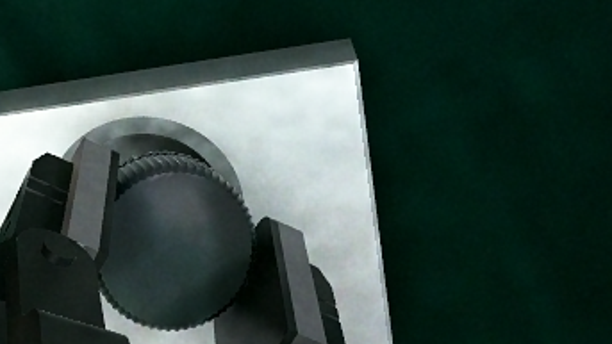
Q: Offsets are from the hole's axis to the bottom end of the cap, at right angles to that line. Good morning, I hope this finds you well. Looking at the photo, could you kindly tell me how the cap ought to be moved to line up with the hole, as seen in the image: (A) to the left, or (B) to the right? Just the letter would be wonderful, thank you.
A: A
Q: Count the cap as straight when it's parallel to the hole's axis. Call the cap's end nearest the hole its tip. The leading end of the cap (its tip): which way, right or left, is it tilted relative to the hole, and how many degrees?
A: Left, 10°
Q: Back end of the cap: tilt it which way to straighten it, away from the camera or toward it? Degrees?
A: Away from the camera, 17°
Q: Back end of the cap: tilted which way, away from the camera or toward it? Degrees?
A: Toward the camera, 17°
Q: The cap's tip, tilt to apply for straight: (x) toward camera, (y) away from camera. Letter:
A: x
